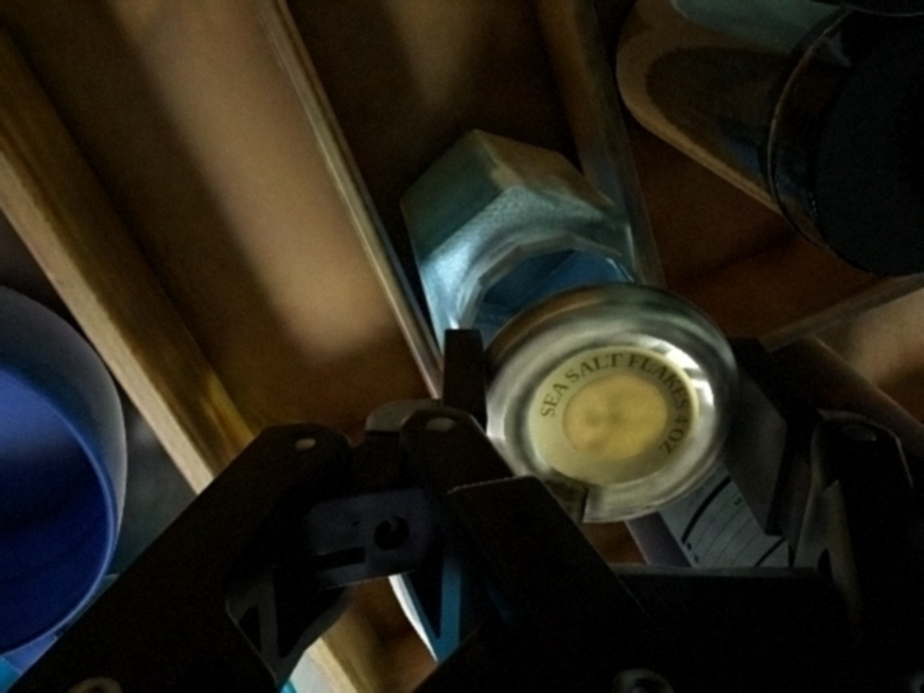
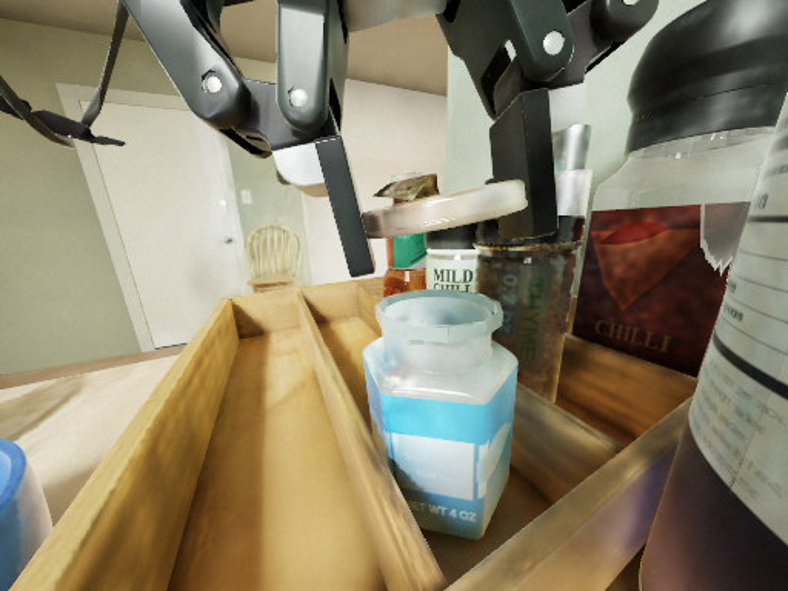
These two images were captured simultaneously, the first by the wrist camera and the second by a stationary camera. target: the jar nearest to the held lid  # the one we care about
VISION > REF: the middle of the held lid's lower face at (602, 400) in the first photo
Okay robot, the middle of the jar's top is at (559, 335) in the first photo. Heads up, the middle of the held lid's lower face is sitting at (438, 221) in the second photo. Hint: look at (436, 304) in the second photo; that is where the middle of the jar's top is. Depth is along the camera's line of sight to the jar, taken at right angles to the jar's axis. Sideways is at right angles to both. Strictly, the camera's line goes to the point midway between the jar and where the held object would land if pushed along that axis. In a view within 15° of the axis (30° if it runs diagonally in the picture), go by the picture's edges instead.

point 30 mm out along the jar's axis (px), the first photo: (604, 407)
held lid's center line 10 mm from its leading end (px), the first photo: (611, 431)
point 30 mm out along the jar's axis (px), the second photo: (436, 213)
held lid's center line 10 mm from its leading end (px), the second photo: (433, 188)
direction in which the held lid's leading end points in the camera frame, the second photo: [0.20, 0.93, 0.31]
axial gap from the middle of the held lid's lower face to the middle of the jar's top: 27.4 mm
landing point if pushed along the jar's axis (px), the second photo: (437, 304)
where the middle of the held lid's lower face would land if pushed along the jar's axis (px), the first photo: (561, 335)
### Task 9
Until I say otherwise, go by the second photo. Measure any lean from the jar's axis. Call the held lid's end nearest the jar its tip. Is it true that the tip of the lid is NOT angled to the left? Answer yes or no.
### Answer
yes
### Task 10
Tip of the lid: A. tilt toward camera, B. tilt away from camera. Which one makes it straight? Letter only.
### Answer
A
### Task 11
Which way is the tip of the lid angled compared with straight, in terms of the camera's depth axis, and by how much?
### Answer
Away from the camera, 4.5°
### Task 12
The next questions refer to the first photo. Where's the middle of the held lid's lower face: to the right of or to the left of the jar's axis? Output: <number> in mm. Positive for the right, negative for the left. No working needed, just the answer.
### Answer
0.3
